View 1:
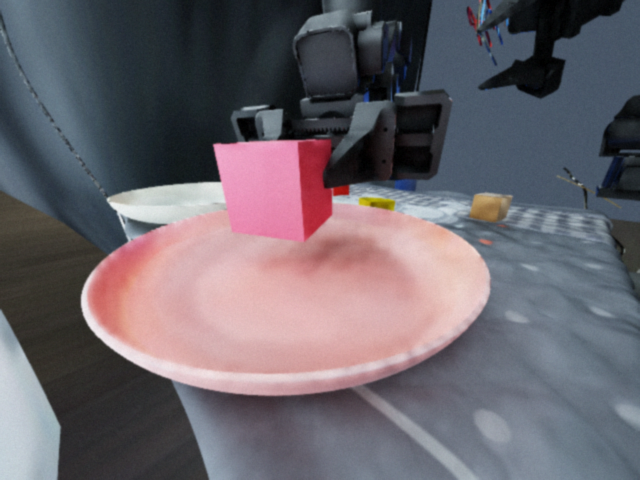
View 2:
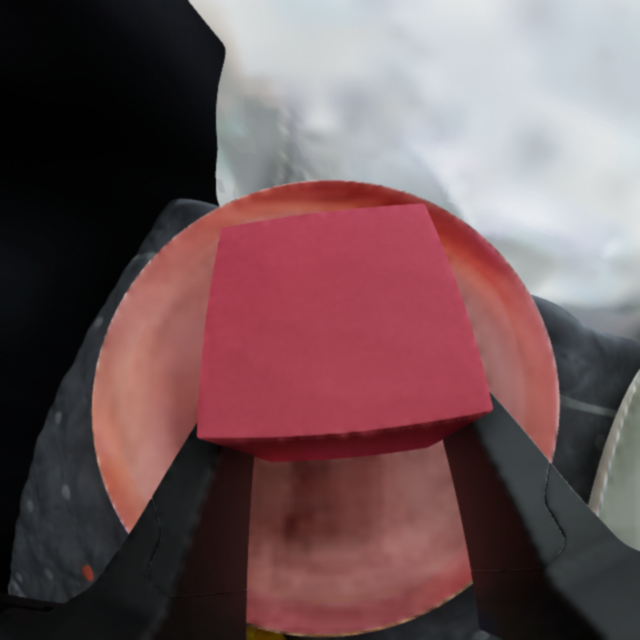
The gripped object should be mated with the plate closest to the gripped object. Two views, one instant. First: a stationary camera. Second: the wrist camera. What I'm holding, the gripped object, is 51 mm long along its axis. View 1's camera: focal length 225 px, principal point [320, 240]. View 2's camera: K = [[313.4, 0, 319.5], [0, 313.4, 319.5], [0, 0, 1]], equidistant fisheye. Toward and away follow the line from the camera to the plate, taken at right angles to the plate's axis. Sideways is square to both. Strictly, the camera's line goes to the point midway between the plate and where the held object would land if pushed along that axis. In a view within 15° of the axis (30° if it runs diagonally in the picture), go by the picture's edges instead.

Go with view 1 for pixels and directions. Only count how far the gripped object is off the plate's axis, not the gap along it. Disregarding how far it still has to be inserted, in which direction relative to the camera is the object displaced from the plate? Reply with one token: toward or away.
away

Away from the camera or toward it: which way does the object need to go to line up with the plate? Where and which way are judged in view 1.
toward

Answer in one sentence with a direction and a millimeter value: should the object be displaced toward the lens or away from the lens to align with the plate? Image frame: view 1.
It should be displaced 13 mm toward the lens.

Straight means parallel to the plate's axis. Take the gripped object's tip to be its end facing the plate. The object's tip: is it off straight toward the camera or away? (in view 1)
Away, by 3°.

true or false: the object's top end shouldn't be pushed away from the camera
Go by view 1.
false

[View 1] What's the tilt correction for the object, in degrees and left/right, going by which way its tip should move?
2° left

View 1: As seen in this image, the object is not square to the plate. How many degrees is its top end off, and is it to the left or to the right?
2 degrees, to the left

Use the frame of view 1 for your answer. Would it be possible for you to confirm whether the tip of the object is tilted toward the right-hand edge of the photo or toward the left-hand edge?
It is tilted toward the right-hand edge.

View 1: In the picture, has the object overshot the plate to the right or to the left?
It has overshot to the left.

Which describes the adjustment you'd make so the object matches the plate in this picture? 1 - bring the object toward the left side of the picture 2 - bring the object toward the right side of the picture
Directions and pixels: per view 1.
2
